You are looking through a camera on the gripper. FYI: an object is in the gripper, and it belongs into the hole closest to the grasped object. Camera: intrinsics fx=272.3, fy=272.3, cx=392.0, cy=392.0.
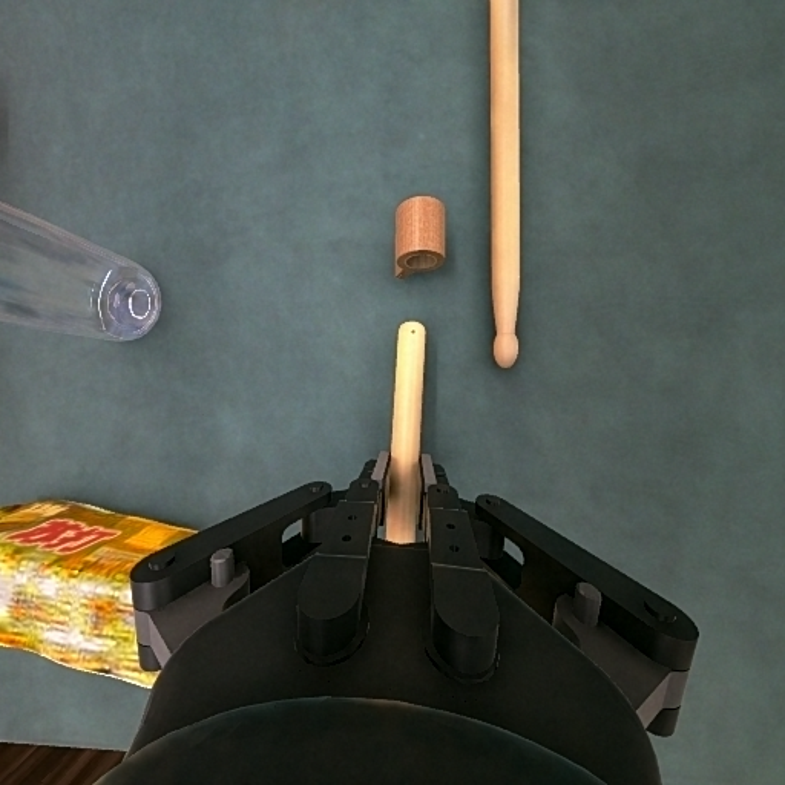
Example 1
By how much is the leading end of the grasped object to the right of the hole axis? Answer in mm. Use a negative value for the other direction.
-4.6
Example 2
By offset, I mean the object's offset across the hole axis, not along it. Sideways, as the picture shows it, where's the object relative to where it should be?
Too far left
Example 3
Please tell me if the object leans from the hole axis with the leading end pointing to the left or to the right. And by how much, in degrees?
right, 3.3°
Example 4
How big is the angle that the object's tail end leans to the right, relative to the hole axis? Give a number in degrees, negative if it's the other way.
-3.3
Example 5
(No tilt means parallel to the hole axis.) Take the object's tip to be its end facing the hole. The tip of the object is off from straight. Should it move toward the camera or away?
toward
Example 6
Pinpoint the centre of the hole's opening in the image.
(420, 261)
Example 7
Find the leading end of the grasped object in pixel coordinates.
(412, 322)
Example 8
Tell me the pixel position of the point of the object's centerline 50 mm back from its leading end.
(407, 412)
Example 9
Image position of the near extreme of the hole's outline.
(420, 254)
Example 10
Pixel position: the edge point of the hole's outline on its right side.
(435, 261)
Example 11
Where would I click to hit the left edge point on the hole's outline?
(406, 262)
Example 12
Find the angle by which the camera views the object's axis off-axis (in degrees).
70.9°
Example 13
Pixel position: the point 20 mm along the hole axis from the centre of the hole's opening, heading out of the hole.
(420, 298)
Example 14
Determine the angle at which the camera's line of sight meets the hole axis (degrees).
65.5°
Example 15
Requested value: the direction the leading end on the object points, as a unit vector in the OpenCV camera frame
[0.06, -0.99, 0.08]
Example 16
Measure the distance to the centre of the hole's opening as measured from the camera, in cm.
16.7 cm
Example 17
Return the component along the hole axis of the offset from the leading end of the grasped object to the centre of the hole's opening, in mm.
32.9 mm
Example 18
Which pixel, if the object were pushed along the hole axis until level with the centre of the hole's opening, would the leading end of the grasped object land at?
(412, 263)
